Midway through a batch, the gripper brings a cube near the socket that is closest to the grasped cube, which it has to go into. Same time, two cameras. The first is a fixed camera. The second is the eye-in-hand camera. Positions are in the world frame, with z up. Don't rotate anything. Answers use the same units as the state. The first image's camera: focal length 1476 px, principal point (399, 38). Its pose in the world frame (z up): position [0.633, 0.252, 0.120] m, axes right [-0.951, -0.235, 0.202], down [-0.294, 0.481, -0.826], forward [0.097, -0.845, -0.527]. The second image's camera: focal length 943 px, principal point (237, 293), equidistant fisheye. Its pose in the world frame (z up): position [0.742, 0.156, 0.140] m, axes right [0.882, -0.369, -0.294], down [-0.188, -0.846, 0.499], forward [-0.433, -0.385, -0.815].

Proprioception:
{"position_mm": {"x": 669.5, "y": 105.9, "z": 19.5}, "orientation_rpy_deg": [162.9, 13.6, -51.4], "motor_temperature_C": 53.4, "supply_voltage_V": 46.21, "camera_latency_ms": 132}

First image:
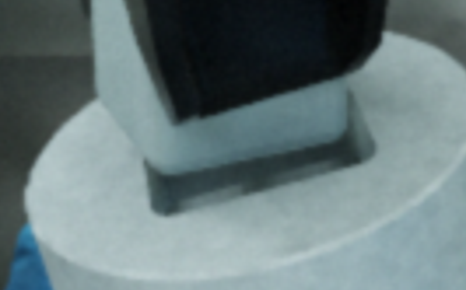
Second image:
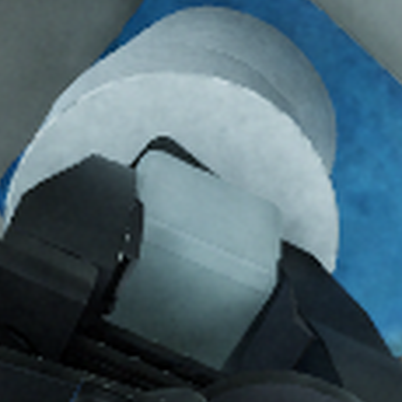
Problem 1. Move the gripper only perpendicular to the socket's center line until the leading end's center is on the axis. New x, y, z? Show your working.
Now at {"x": 669.5, "y": 105.9, "z": 19.5}
Move by {"x": -3.1, "y": -1.2, "z": 1.3}
x: 669.5 - 3.1 = 666.4
y: 105.9 - 1.2 = 104.7
z: 19.5 + 1.3 = 20.8
Answer: {"x": 666.4, "y": 104.7, "z": 20.8}
